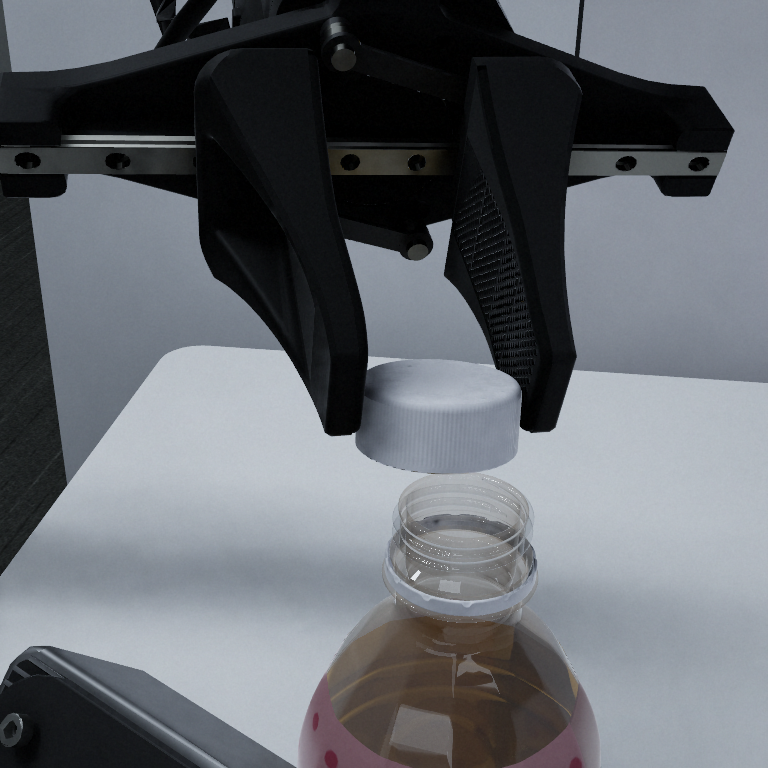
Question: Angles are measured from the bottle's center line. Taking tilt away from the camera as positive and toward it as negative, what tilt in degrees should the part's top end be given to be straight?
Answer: -9.6°
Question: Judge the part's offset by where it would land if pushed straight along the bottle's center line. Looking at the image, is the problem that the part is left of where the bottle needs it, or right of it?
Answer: It's left of it.
